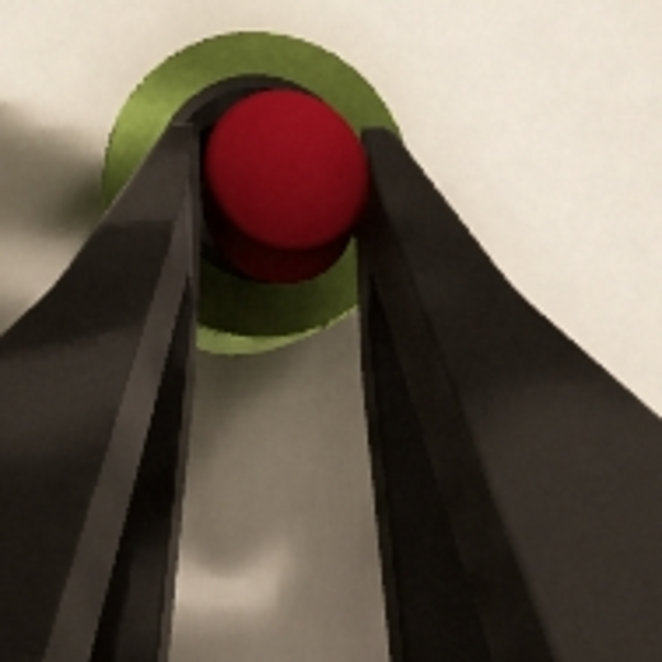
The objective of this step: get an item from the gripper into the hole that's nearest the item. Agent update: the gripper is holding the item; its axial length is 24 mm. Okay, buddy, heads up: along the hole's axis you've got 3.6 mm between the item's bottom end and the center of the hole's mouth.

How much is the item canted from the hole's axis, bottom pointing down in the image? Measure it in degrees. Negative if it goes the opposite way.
-4

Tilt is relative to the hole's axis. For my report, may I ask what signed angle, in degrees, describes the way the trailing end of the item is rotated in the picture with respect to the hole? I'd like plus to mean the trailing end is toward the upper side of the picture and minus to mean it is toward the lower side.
-4°

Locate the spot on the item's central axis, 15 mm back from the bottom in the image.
(294, 184)

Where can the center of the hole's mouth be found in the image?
(260, 176)

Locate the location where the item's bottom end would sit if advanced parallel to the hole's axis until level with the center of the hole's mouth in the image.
(273, 207)

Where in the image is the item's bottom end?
(278, 201)

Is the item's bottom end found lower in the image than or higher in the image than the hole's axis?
Lower

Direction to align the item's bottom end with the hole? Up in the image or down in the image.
Up

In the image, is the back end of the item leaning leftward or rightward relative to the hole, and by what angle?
Leftward, 2°

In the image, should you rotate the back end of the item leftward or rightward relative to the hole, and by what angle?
Rightward, 2°

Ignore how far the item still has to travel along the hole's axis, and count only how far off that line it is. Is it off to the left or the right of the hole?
right

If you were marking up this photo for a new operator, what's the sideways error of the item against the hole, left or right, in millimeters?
Right, 1.5 mm
